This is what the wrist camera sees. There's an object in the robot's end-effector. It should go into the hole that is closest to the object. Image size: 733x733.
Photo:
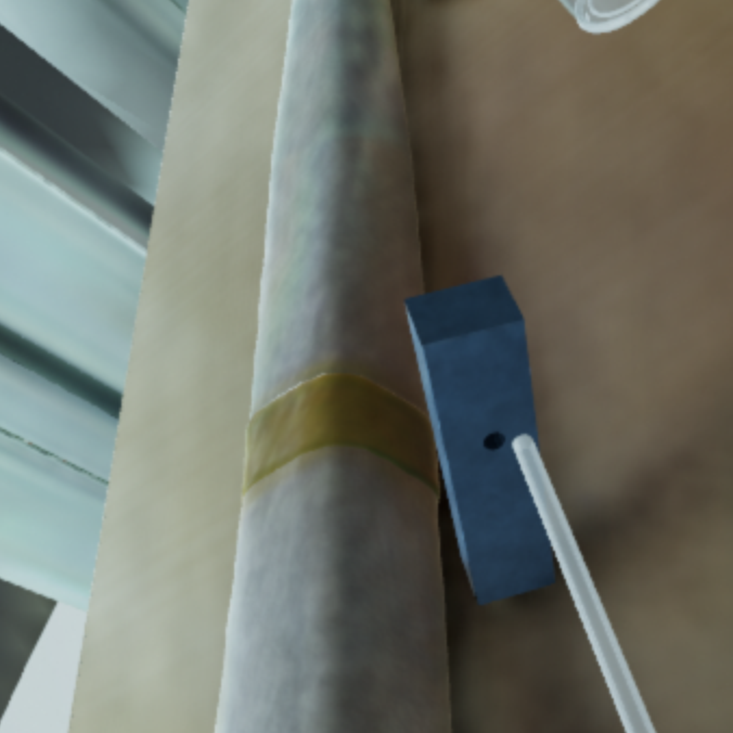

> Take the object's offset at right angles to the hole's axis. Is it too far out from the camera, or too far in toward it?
Too far in toward the camera, 3.6 mm.
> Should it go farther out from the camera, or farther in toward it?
Farther out from the camera, 3.6 mm.
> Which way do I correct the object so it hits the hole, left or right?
left
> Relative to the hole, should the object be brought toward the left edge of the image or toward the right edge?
It should be brought toward the left edge.
